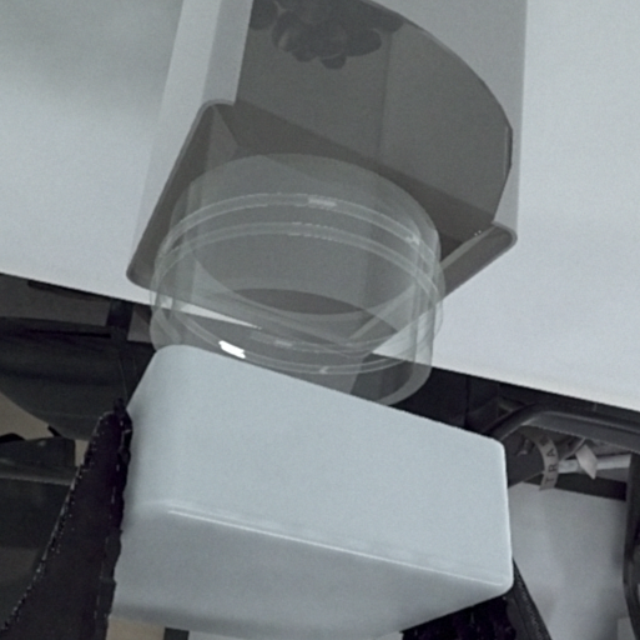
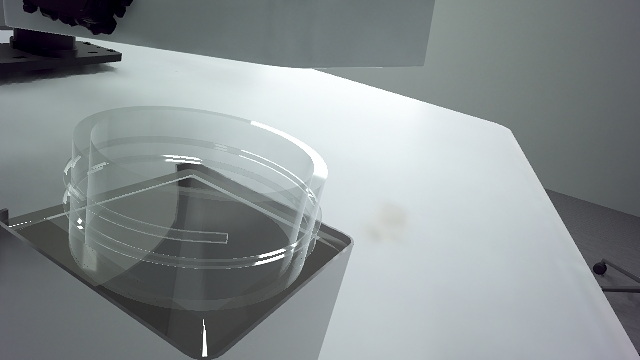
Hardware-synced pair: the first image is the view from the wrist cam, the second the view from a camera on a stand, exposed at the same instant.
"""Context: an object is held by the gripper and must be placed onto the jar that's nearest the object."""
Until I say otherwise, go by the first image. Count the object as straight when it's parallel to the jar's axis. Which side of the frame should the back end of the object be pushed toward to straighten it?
Left
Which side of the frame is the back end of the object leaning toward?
Right
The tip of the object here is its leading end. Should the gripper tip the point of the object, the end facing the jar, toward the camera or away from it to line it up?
Toward the camera
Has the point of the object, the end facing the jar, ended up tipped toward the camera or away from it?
Away from it
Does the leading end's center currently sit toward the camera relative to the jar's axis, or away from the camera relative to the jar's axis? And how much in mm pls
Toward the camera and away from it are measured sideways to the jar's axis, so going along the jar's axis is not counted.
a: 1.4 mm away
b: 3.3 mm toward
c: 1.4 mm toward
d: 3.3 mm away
d
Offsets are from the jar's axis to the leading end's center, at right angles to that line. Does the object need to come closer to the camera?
Yes.
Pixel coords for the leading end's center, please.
(276, 472)
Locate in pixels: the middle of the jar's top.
(290, 358)
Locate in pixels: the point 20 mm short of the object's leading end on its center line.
(268, 577)
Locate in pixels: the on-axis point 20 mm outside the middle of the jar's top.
(276, 459)
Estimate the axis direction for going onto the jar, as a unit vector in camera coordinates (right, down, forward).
[0.12, -0.95, 0.28]
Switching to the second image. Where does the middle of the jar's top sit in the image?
(210, 144)
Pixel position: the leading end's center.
(242, 48)
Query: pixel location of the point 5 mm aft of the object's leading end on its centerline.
(244, 22)
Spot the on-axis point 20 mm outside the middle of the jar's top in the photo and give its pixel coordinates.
(225, 51)
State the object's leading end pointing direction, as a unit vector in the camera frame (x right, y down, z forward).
[-0.11, 0.95, 0.30]
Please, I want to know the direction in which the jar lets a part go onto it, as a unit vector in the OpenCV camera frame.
[-0.24, 0.90, 0.36]
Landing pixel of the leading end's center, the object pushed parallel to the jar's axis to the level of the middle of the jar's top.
(225, 148)
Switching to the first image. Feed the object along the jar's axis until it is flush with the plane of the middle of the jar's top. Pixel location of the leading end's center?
(290, 366)
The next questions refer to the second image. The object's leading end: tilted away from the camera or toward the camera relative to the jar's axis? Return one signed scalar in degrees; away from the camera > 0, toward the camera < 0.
-5.6
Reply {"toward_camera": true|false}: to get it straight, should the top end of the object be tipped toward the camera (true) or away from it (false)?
{"toward_camera": true}
